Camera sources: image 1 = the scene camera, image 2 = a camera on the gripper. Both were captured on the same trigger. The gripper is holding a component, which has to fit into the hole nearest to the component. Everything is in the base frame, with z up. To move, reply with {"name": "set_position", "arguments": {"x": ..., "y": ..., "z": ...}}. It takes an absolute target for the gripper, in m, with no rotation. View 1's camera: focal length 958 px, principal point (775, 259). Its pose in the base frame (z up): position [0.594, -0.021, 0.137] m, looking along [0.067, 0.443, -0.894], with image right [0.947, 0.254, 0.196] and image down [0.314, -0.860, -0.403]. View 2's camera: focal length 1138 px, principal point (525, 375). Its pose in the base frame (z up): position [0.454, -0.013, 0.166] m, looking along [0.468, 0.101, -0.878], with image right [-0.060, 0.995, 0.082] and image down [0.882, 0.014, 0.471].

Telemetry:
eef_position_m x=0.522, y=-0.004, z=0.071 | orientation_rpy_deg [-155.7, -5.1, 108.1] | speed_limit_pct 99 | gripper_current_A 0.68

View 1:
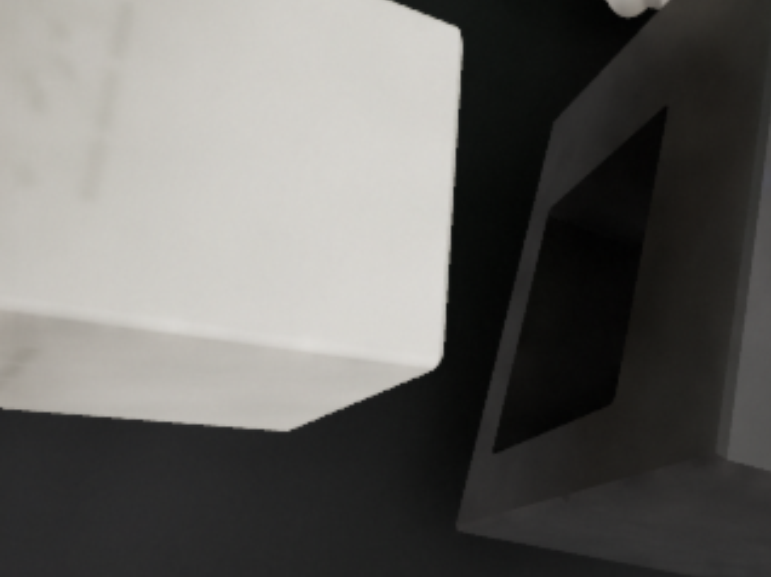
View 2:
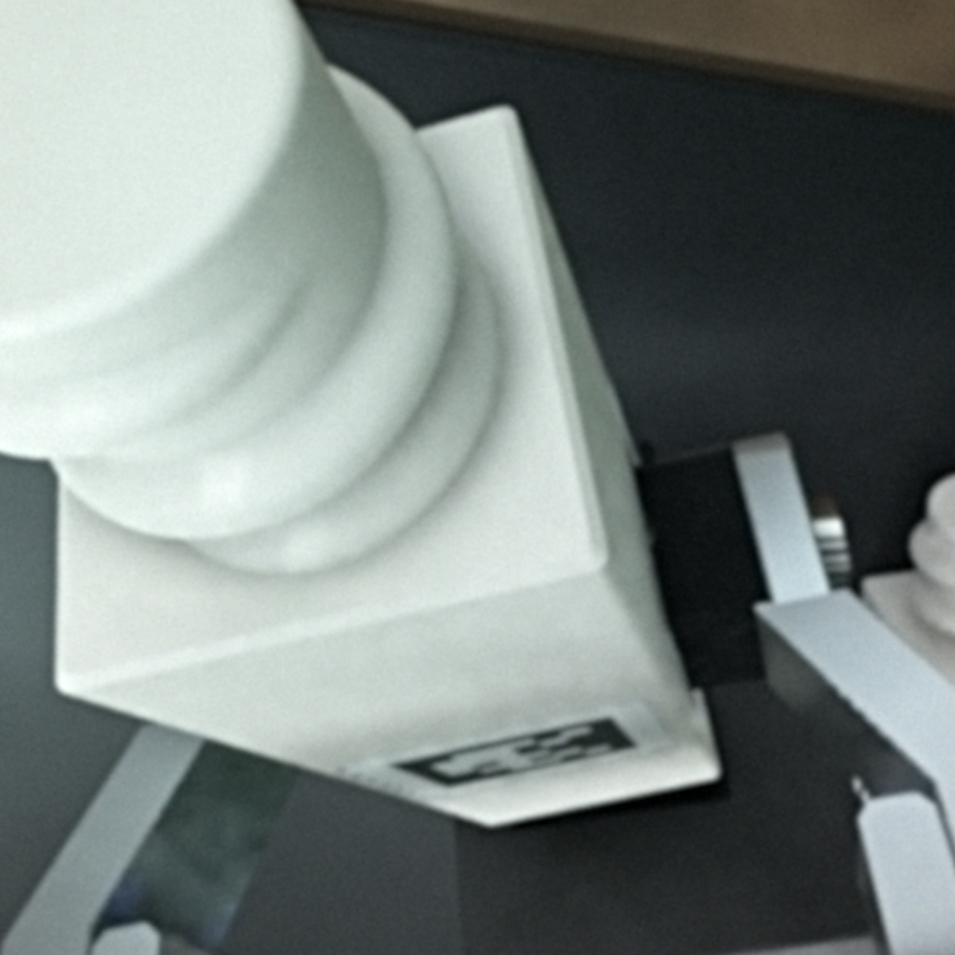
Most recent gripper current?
0.68 A

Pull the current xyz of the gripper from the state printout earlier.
x=0.522, y=-0.004, z=0.071

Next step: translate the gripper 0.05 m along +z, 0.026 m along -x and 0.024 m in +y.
{"name": "set_position", "arguments": {"x": 0.496, "y": 0.020, "z": 0.121}}
